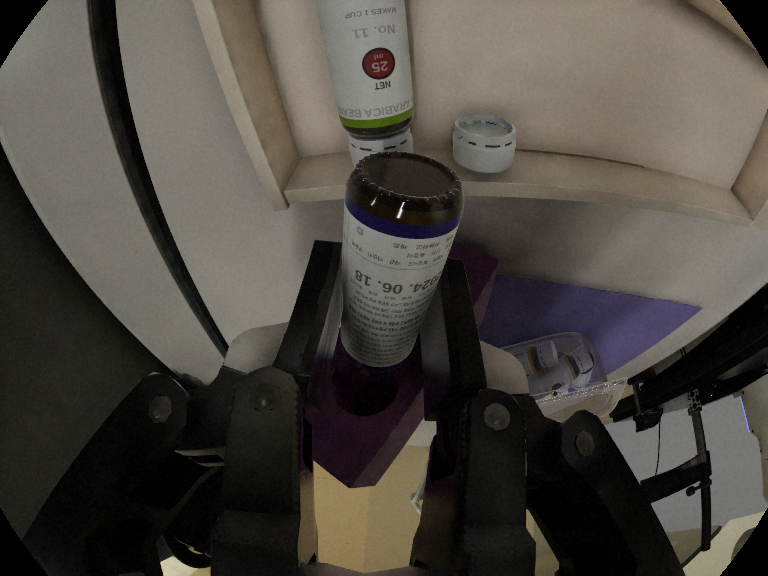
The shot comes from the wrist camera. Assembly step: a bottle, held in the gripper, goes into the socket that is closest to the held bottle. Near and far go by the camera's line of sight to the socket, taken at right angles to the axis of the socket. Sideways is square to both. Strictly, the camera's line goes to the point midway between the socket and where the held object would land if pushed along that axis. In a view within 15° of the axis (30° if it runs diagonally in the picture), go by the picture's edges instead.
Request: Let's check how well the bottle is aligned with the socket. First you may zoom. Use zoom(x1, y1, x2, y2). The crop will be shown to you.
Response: zoom(120, 0, 530, 410)
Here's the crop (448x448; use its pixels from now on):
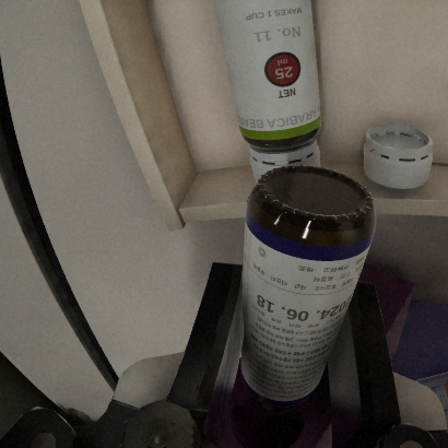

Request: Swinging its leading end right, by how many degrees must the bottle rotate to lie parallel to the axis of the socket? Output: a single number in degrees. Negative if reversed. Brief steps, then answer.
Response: Leading end at (277, 386)
50 mm back along its center line: (300, 272)
If it were straight, that would be at (241, 288)
The difference has a component of 60.9 px right
At about 4.76 px/mm, that's 60.9 / 4.76 = 12.8 mm
Its rear end leans asin(12.8 / 50) = 15° that way, so its leading end points left
Answer: 15

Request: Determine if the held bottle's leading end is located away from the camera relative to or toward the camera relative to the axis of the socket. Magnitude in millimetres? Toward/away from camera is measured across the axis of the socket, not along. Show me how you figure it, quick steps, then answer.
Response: Leading end at (277, 386), socket at (267, 417)
Gap along the axis ≈ 4.5 mm
Pushed straight in, it lands at (279, 392)
Its miss has a component of 18.5 px away from the camera
Scale that way ≈ 2.74 px/mm
Offset = 18.5 / 2.74 = 6.8 mm
Answer: Away, 6.8 mm
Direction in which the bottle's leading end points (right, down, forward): [-0.12, 0.66, 0.75]
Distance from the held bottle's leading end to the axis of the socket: 10.1 mm
